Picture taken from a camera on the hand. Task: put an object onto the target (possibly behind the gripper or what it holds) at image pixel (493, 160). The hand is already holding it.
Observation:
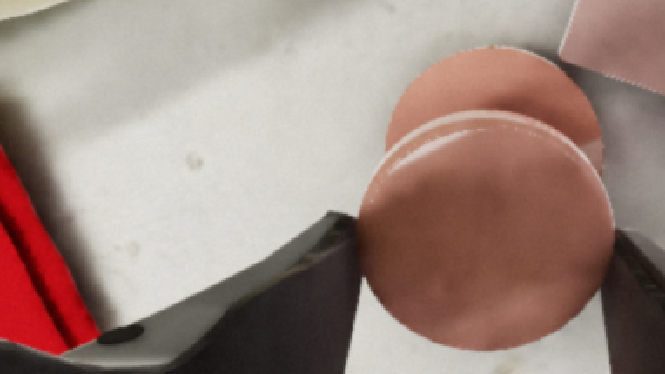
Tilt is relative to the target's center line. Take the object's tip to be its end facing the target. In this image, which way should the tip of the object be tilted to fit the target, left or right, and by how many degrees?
Right, 7 degrees
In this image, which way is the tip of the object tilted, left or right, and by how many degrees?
Left, 7 degrees
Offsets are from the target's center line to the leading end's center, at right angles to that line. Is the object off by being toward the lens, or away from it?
Away from the lens, 9.8 mm.
